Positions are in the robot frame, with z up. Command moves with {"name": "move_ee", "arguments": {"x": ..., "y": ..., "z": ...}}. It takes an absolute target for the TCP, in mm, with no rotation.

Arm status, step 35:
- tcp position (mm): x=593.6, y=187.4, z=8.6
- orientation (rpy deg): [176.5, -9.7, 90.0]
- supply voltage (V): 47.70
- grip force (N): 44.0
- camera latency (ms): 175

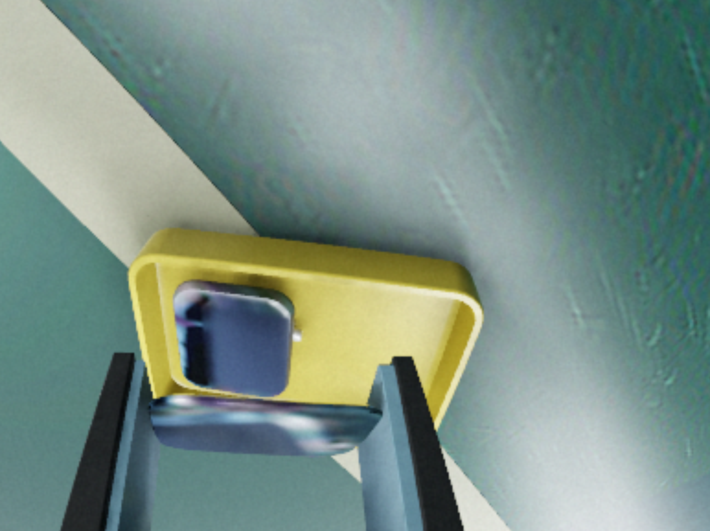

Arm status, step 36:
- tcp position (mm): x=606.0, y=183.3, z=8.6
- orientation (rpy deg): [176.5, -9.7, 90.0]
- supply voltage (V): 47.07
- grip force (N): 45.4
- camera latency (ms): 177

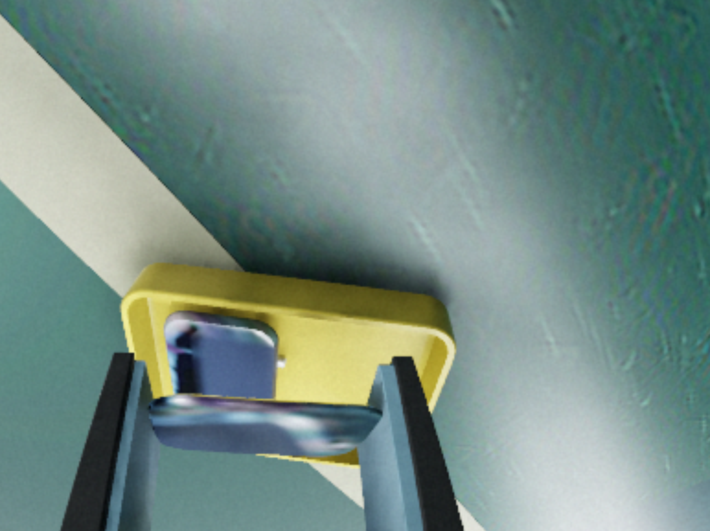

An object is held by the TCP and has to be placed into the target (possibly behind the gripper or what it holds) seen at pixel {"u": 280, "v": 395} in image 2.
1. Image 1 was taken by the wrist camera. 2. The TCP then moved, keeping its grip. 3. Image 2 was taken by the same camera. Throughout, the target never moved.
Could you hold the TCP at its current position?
{"name": "move_ee", "arguments": {"x": 606.0, "y": 183.3, "z": 8.6}}

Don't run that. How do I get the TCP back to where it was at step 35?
{"name": "move_ee", "arguments": {"x": 593.6, "y": 187.4, "z": 8.6}}
